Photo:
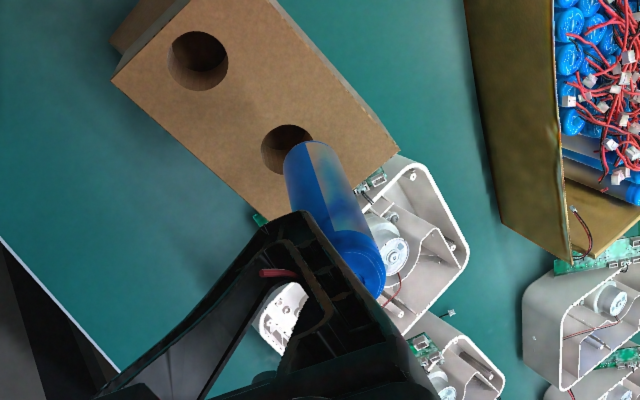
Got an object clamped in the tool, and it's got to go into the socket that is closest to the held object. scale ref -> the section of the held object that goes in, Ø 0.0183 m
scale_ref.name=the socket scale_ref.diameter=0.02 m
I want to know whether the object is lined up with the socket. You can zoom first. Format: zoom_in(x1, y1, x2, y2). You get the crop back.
zoom_in(210, 80, 460, 330)
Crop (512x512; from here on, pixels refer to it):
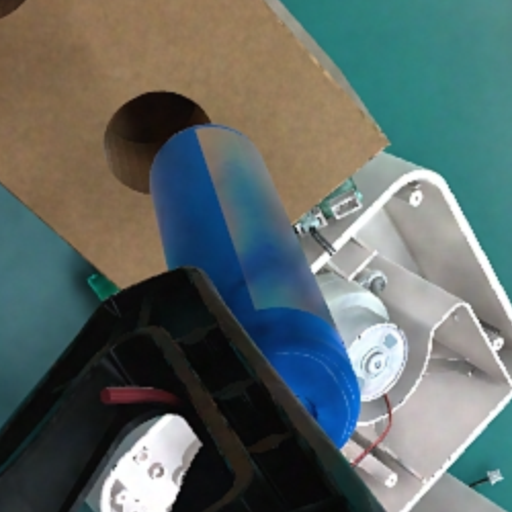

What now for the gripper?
Shift the object 6.0 mm to the left and 3.8 mm away from the viewer. Then slide it straight in.
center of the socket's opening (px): (159, 144)
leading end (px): (206, 175)
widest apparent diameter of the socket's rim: 112 px
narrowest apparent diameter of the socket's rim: 102 px
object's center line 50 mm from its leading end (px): (260, 344)
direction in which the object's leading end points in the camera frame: [-0.15, -0.46, 0.88]
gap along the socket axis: 25.4 mm
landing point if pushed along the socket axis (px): (186, 115)
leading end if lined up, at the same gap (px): (176, 206)
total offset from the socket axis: 7.1 mm
